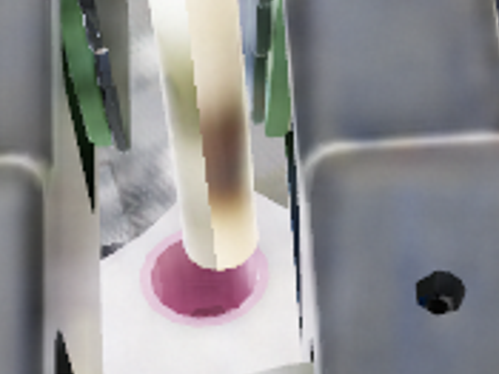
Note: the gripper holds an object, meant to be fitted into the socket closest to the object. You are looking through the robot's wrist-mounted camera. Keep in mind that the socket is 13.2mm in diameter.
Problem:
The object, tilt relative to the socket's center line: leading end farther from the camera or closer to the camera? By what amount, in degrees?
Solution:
4 degrees farther

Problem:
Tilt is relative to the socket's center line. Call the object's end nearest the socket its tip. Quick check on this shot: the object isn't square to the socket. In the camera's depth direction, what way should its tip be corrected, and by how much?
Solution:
Toward the camera, 4°

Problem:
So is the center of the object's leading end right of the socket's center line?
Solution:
Yes

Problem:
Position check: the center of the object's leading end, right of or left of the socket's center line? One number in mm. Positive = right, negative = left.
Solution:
2

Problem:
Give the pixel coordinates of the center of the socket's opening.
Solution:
[204, 275]

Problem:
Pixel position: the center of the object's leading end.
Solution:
[220, 239]

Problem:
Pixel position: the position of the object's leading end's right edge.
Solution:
[258, 235]

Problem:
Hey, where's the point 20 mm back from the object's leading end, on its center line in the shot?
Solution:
[209, 132]

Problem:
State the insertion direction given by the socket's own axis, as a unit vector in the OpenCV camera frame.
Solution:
[0.12, 0.63, 0.77]

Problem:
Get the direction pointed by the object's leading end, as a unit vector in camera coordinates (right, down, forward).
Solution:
[0.11, 0.58, 0.80]

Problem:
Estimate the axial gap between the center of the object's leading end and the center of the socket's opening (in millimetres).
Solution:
6

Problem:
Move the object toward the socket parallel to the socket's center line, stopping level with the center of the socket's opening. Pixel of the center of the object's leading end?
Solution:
[224, 272]

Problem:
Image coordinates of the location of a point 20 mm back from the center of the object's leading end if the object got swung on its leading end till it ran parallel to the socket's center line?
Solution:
[208, 123]
